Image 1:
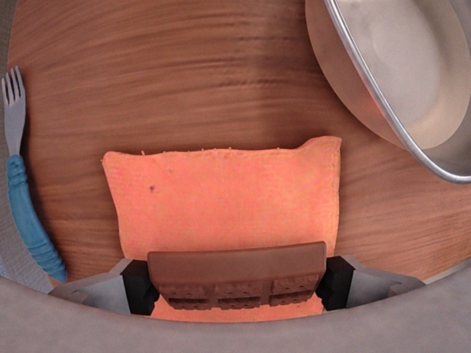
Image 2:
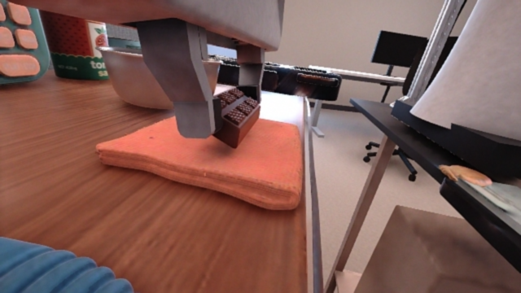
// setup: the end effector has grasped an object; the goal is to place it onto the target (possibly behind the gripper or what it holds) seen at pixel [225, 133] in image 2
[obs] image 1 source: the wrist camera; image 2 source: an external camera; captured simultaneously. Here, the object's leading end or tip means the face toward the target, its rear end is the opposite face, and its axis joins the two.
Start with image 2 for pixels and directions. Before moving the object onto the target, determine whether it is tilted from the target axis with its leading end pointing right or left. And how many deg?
Left, 21.9 degrees
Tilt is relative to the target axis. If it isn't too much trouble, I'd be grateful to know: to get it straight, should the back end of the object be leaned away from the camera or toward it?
Away
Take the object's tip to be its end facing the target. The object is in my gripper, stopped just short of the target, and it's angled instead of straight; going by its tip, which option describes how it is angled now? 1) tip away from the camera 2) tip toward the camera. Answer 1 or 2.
1
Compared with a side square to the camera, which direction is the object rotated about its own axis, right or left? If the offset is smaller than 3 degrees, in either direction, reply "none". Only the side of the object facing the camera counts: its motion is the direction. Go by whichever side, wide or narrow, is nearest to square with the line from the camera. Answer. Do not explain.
Left
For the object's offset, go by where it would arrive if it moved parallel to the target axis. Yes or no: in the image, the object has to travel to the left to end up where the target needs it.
Yes
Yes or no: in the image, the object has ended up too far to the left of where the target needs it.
No
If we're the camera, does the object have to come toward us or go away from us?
toward us
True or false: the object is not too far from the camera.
False
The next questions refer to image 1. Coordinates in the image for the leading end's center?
(237, 272)
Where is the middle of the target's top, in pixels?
(227, 259)
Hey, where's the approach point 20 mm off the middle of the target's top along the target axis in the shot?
(226, 288)
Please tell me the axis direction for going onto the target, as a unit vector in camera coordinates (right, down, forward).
[-0.01, -0.24, 0.97]
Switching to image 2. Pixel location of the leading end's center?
(228, 117)
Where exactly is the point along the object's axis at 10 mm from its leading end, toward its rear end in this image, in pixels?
(234, 105)
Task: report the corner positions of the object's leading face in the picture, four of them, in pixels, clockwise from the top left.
(180, 116), (223, 96), (258, 118), (235, 150)
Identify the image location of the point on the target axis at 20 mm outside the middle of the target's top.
(227, 105)
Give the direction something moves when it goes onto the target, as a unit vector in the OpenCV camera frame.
[-0.12, 0.91, 0.40]
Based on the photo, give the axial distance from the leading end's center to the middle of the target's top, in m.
0.0103 m
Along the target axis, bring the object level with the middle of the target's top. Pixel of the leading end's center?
(227, 131)
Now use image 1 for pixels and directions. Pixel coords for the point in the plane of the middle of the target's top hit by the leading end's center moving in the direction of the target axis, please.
(237, 258)
